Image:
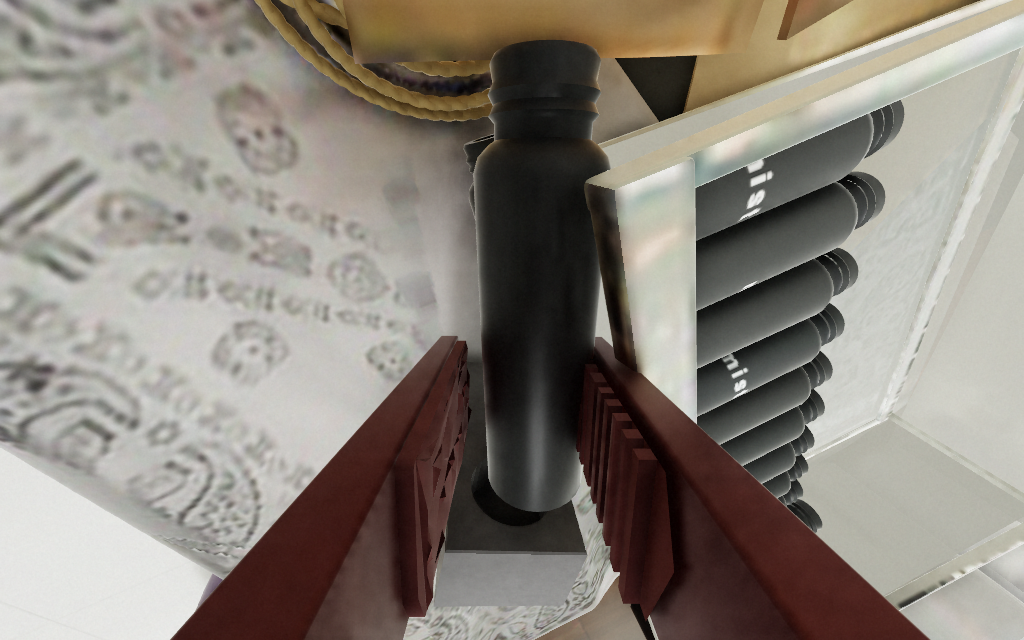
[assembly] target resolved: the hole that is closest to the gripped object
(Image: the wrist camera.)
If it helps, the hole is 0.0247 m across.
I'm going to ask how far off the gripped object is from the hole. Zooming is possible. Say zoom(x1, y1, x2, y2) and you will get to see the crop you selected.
zoom(260, 10, 890, 640)
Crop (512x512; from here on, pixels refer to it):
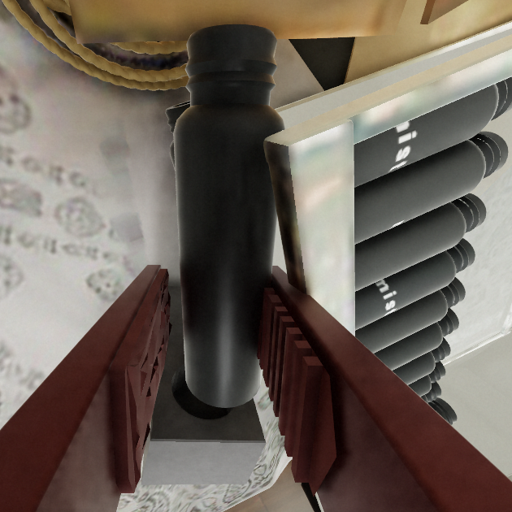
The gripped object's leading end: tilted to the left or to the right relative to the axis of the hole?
Right
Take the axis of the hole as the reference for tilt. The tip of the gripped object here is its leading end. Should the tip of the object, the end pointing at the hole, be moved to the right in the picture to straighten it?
No
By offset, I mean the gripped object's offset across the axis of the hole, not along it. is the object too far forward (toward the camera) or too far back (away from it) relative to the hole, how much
too far forward, 10 mm
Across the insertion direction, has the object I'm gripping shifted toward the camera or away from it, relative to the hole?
It has shifted toward the camera.
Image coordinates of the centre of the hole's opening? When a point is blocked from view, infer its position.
(204, 387)
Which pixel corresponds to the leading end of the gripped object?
(223, 377)
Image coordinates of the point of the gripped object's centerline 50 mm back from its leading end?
(227, 223)
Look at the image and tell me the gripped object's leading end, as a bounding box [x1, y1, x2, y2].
[185, 350, 260, 411]
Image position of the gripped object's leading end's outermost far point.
(230, 351)
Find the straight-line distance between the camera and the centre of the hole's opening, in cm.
11.5 cm
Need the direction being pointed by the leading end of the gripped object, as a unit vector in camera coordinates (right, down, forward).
[0.01, 0.91, 0.41]
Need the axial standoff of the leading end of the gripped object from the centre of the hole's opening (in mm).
18 mm
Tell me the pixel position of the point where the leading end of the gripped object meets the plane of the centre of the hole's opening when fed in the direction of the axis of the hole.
(210, 415)
